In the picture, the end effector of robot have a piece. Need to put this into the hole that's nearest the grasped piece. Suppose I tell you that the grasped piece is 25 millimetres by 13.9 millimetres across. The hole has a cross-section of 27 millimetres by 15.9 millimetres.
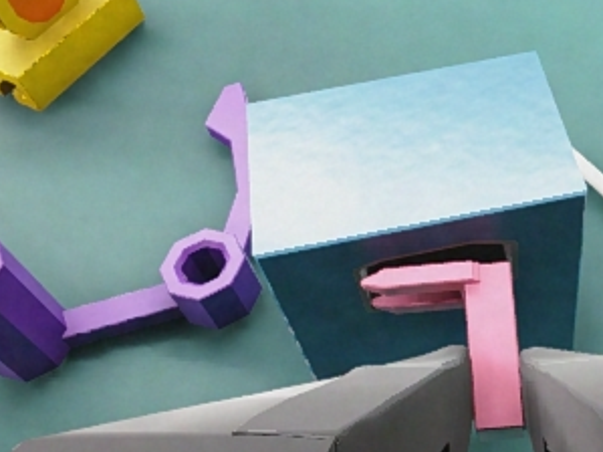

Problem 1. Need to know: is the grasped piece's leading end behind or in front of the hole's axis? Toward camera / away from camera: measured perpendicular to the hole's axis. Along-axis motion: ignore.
In front

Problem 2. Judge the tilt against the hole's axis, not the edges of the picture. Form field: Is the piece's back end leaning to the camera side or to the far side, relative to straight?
The back end leans 12° to the far side.

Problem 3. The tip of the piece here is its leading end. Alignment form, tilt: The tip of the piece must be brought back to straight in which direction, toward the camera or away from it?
The tip must be brought back 12° away from the camera.

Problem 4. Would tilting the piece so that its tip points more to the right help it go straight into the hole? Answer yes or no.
no

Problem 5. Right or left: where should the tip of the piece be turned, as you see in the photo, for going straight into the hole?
left

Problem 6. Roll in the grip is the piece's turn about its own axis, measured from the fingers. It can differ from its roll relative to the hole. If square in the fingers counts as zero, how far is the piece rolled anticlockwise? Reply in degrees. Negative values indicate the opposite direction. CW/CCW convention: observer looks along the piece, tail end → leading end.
0

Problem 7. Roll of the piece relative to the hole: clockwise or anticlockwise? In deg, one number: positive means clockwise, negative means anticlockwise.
-2

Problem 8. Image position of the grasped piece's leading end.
(438, 279)

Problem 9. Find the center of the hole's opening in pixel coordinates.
(439, 276)

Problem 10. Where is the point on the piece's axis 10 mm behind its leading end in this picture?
(441, 334)

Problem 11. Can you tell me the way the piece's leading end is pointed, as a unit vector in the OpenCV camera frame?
[-0.06, -0.91, 0.41]

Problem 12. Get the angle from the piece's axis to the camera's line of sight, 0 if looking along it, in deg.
69

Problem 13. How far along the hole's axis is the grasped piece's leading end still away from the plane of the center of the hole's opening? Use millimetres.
4.1 mm

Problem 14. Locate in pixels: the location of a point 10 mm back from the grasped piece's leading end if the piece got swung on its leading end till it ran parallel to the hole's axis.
(448, 328)

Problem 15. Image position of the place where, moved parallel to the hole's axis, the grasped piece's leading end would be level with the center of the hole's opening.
(434, 260)

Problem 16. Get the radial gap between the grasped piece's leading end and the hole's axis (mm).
5.3
